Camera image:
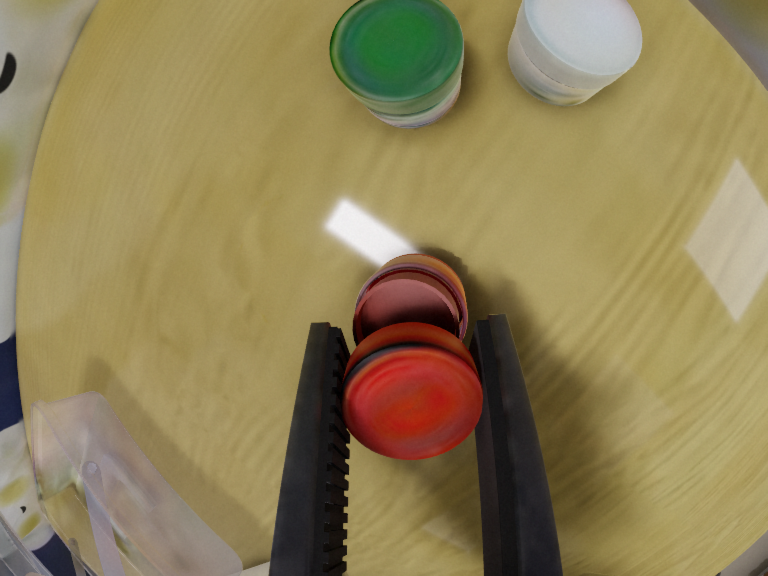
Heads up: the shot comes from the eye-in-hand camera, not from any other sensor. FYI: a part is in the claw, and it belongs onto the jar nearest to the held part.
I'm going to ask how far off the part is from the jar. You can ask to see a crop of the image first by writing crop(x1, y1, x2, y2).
crop(280, 230, 580, 530)
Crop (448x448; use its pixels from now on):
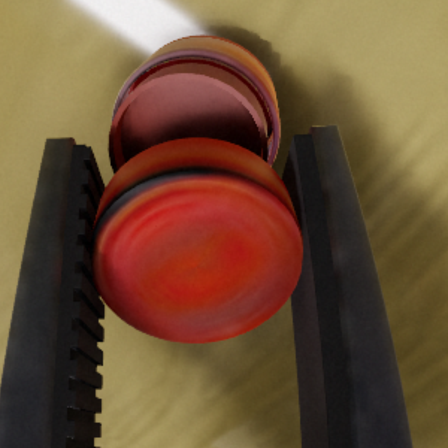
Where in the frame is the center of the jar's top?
[186, 152]
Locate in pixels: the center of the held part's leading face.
[195, 227]
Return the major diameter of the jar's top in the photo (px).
162 px
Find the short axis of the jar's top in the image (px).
149 px
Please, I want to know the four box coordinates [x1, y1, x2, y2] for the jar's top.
[108, 73, 268, 224]
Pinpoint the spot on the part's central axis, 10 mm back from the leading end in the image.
[196, 261]
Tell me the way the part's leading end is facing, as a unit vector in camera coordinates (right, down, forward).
[0.05, -0.28, 0.96]
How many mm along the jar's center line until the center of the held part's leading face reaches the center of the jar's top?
5.0 mm
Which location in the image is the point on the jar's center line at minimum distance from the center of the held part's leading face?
[182, 163]
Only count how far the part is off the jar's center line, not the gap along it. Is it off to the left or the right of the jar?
right
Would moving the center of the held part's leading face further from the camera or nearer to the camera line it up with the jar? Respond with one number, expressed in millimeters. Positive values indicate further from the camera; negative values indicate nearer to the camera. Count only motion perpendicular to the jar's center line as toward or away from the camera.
-10.9
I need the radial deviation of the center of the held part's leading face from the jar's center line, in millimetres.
12.0 mm
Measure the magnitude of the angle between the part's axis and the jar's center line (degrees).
8°
